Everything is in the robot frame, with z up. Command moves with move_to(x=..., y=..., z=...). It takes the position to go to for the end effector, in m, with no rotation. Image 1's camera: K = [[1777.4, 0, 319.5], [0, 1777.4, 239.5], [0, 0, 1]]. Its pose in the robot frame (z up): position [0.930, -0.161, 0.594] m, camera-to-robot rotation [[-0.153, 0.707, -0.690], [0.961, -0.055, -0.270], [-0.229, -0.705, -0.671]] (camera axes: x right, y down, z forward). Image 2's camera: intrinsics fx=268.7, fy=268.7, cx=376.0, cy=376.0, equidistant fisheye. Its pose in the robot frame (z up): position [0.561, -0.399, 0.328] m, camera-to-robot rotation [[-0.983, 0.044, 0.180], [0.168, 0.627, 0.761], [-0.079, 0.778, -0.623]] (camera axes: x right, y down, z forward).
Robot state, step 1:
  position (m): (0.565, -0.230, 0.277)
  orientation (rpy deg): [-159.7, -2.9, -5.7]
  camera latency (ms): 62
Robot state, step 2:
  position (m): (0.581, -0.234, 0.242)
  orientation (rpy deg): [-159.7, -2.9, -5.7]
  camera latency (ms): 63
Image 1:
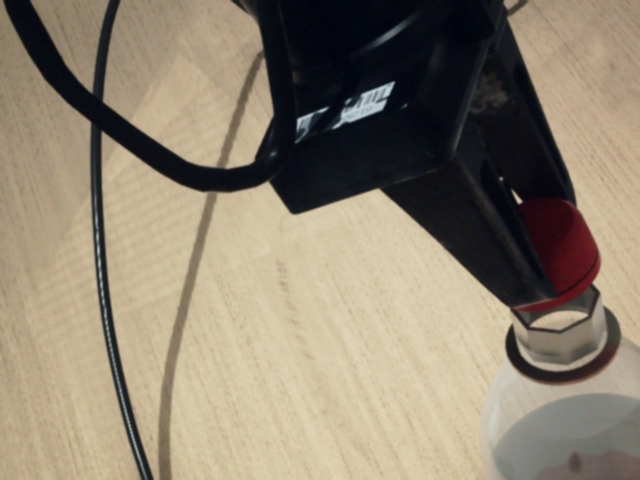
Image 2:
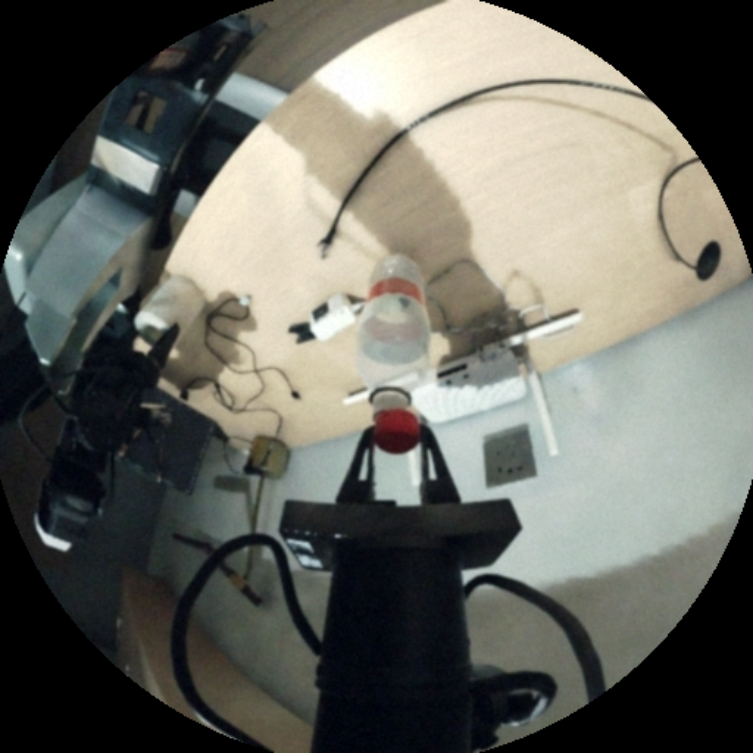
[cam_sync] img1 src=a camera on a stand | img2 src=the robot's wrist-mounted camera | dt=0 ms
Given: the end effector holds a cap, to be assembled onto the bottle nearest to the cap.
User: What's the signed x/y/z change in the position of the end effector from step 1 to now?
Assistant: (0.016, -0.004, -0.035)
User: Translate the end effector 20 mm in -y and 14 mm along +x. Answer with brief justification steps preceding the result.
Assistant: Now at (0.581, -0.234, 0.242)
Move by (0.014, -0.020, 0.000)
x: 0.581 + 0.014 = 0.595
y: -0.234 - 0.020 = -0.254
z: 0.242 + 0.000 = 0.242
=> move_to(x=0.595, y=-0.254, z=0.242)
